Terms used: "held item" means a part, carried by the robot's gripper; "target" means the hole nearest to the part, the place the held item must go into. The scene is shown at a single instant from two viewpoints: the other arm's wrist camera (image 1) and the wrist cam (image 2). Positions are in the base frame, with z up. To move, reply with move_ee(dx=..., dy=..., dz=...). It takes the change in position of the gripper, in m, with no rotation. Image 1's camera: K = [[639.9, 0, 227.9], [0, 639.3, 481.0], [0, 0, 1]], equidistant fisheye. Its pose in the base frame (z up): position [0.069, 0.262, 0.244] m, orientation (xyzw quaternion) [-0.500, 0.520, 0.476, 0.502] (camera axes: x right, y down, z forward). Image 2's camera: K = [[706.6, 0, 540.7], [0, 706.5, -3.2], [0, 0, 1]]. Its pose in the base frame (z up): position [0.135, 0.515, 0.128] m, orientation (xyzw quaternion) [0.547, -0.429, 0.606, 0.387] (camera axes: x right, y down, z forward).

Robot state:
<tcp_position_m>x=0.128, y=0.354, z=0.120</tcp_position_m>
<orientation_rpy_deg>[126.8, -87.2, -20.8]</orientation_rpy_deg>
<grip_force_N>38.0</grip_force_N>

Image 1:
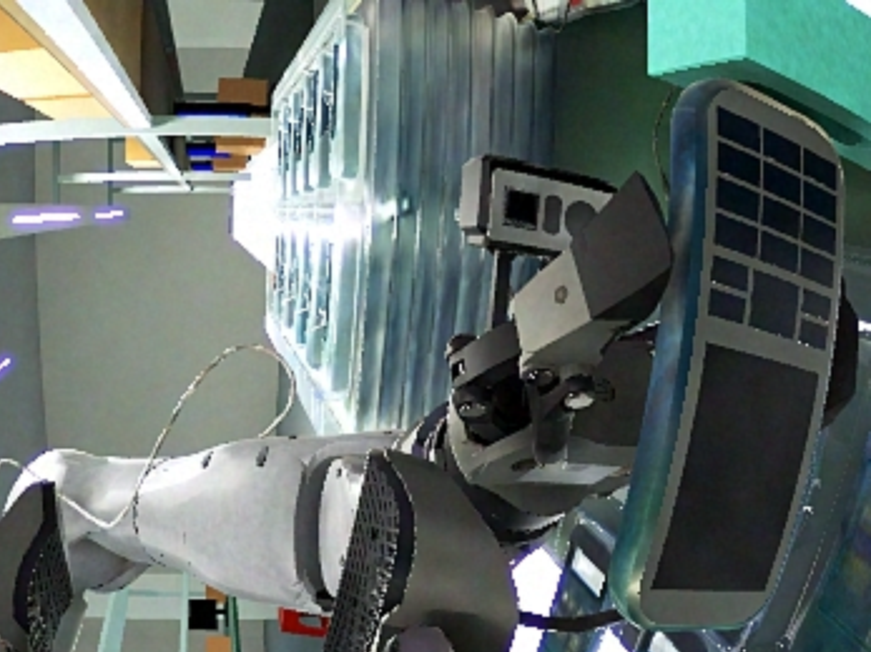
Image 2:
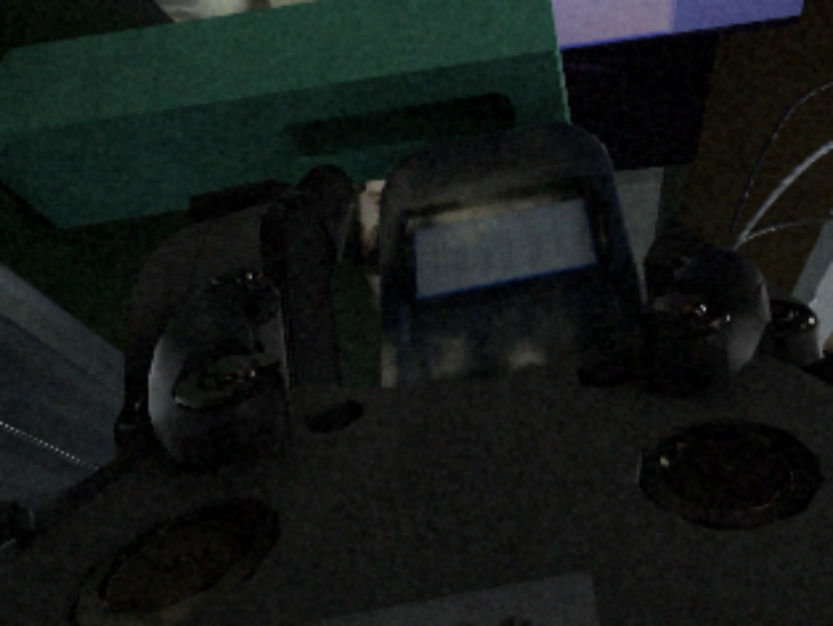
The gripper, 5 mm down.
move_ee(dx=0.000, dy=0.000, dz=-0.005)

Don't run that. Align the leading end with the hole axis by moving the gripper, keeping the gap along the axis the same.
move_ee(dx=0.002, dy=0.003, dz=-0.022)
